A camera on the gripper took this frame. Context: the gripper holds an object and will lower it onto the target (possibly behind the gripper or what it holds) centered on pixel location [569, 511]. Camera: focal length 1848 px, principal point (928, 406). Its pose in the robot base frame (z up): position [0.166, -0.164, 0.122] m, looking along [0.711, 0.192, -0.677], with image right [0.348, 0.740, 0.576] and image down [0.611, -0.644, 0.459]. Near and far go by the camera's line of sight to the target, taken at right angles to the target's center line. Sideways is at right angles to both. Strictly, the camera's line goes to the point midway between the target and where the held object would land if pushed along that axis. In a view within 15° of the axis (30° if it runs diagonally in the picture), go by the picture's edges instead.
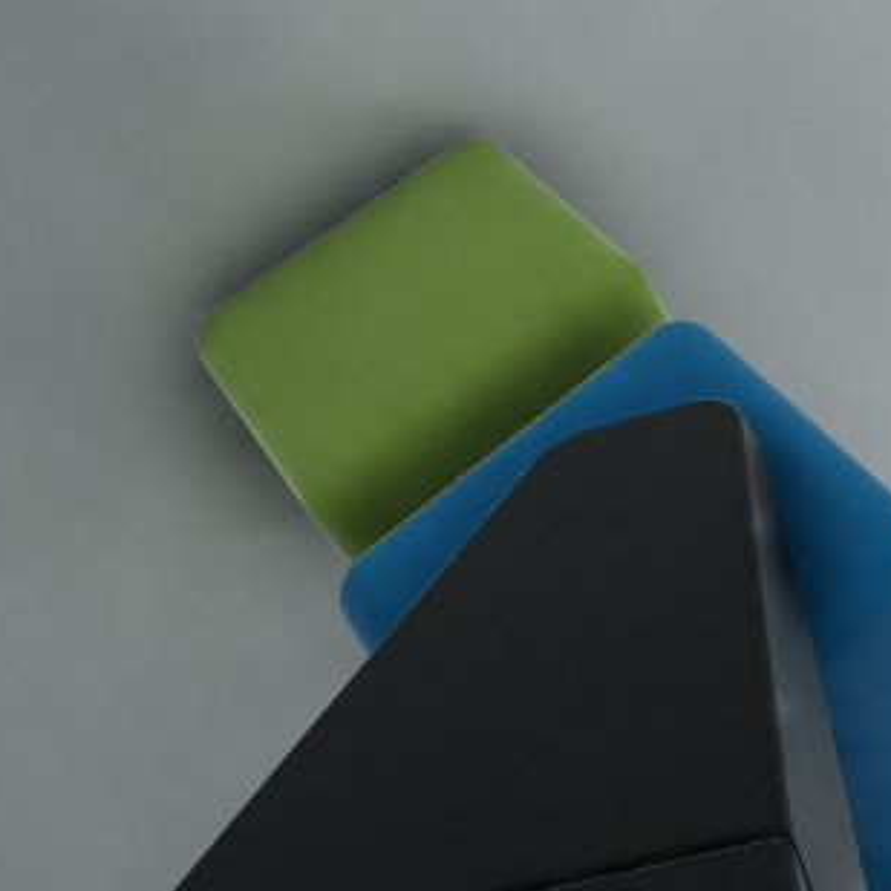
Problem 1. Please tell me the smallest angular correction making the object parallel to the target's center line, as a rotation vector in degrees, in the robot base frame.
[0, -1, 0]
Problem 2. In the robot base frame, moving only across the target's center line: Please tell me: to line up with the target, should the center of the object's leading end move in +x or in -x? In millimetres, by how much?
+x, 5.4 mm
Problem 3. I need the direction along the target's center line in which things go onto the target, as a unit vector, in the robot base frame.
[0.00, 0.00, -1.00]
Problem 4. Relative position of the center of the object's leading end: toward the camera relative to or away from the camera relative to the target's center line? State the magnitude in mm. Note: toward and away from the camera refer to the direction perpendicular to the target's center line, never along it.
toward, 5.5 mm
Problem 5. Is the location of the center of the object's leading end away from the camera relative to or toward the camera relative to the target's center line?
toward
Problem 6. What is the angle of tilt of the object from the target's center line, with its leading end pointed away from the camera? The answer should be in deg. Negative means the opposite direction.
-1
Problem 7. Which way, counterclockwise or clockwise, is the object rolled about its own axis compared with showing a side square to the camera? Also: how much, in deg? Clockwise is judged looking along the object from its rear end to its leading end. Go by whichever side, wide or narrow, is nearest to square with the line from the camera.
clockwise, 2°
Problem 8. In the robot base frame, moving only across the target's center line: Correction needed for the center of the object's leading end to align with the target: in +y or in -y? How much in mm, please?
+y, 0.7 mm
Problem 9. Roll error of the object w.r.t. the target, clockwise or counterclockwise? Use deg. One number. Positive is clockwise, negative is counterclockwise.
-2
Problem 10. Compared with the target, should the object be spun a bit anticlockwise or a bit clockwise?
clockwise
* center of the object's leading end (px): (598, 558)
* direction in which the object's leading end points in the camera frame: [-0.57, -0.47, 0.67]
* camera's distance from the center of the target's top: 12.7 cm
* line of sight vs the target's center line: 42°
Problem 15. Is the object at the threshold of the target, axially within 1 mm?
no
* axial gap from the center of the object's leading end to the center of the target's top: 11.2 mm
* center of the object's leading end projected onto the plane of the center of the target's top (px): (520, 470)
